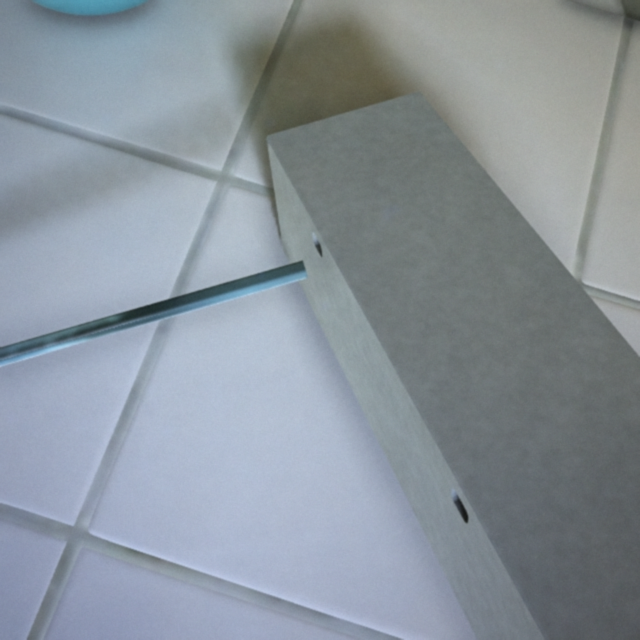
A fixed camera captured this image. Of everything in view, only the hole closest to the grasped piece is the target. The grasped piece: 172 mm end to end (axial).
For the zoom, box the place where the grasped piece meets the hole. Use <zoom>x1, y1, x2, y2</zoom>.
<zoom>200, 130, 370, 300</zoom>
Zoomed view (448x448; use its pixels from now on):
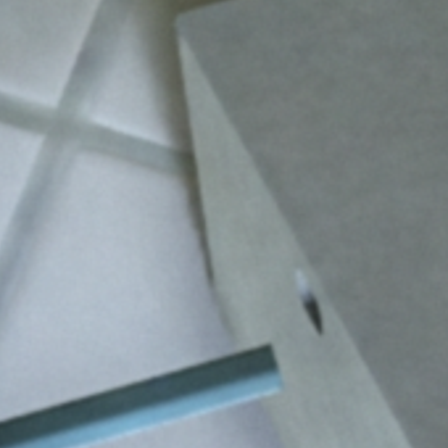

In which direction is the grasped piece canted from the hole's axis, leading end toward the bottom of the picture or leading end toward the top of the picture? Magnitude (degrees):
down, 2 degrees

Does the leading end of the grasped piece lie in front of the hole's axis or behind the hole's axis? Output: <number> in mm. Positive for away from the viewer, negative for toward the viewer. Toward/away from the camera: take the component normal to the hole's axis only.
-1.4

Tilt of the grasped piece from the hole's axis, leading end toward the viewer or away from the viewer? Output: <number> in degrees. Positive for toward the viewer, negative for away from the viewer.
9

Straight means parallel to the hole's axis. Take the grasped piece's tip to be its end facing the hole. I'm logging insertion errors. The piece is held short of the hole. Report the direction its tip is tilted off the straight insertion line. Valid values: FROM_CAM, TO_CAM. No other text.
TO_CAM

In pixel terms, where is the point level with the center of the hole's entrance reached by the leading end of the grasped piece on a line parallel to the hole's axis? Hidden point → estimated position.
(328, 349)

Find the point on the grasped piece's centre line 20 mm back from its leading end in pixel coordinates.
(58, 429)

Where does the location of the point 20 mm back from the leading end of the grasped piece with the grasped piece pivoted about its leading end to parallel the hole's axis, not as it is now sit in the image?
(60, 437)

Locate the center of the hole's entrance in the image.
(309, 302)

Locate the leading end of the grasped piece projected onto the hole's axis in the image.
(258, 318)

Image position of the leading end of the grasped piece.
(277, 366)
